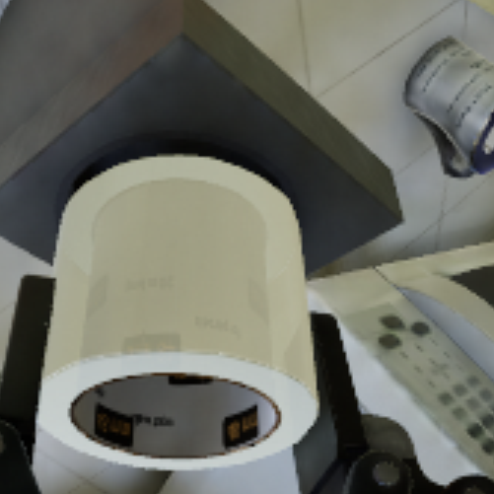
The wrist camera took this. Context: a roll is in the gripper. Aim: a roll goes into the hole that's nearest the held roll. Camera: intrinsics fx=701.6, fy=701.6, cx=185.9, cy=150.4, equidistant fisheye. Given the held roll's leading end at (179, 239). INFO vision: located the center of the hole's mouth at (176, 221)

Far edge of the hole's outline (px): (175, 285)
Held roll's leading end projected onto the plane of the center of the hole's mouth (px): (180, 198)
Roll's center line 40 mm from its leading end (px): (175, 387)
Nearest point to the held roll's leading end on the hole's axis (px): (175, 261)
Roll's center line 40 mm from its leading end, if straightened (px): (175, 388)
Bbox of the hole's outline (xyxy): [64, 139, 288, 285]
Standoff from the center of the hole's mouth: 0.0134 m

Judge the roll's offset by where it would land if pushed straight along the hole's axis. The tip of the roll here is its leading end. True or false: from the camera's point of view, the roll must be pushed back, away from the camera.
True

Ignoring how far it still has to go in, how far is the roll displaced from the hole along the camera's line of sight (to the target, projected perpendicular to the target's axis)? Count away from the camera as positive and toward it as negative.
-8.8 mm
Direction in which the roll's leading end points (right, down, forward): [0.01, -0.69, 0.72]
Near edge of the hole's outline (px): (178, 138)
